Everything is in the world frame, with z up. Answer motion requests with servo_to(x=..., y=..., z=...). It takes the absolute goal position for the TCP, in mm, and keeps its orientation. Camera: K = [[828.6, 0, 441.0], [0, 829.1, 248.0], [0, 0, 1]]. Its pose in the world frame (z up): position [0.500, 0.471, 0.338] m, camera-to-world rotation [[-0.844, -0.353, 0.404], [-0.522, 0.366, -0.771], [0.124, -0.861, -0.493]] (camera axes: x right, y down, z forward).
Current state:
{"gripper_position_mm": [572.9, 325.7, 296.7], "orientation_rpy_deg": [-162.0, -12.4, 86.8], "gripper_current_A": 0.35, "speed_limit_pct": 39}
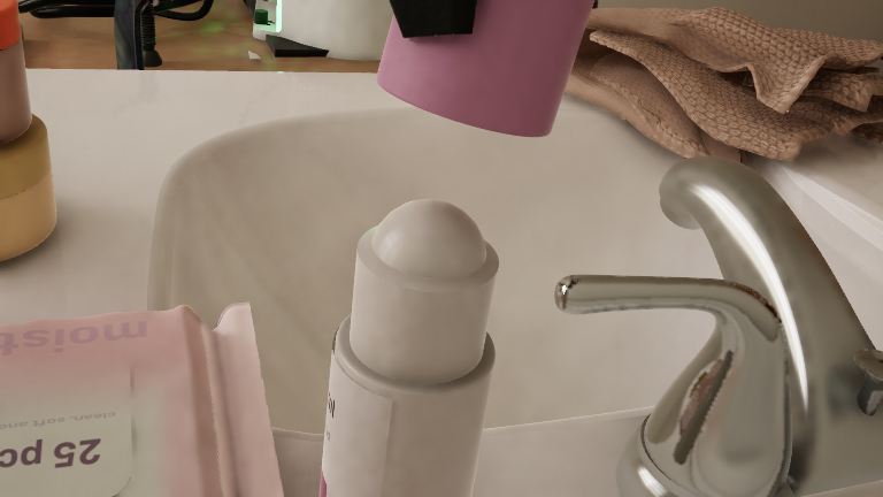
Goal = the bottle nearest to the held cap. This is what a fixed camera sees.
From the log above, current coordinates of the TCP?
[572.9, 325.7, 296.7]
